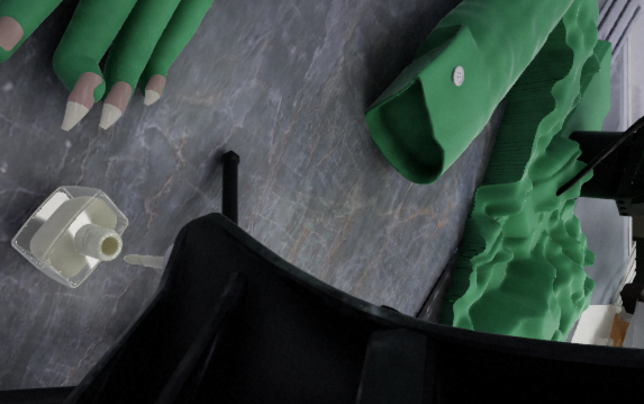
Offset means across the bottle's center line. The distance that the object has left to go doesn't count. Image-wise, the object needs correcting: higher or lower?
Higher
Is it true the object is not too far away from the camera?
No
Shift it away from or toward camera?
Toward
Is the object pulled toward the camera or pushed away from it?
pushed
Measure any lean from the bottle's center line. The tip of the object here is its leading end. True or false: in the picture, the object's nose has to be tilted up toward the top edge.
True
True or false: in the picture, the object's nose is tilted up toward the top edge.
False
